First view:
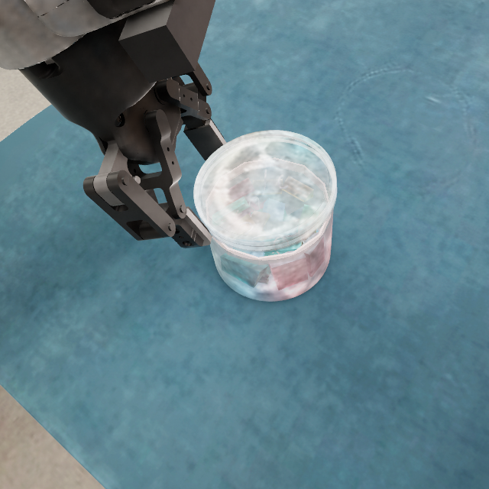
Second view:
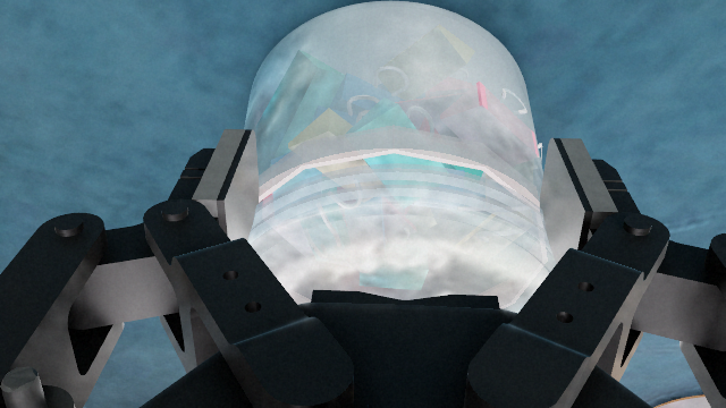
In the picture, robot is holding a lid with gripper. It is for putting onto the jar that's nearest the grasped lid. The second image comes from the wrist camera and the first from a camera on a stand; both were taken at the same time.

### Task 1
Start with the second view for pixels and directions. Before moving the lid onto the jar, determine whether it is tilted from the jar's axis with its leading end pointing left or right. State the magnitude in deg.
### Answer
right, 1 degree
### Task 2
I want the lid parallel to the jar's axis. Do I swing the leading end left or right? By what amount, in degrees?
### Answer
left, 1 degree
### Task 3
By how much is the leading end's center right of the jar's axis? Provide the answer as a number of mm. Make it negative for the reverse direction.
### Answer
1.4
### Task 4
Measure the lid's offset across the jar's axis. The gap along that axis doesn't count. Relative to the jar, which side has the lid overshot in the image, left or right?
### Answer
Right
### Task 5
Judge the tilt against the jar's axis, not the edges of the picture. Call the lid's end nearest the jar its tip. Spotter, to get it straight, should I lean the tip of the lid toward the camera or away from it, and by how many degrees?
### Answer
Toward the camera, 4°
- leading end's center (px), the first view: x=265, y=193
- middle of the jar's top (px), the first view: x=267, y=205
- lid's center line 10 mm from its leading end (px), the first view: x=263, y=184
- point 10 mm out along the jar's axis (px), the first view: x=266, y=196
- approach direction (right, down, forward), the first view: [0.10, 0.55, 0.83]
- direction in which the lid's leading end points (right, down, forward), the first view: [0.17, 0.54, 0.82]
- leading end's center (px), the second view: x=395, y=294
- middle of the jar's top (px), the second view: x=389, y=259
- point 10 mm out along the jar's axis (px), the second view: x=389, y=288
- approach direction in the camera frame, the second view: [0.01, -0.76, 0.65]
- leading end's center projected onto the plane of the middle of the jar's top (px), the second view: x=394, y=259
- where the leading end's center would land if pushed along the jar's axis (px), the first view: x=266, y=203
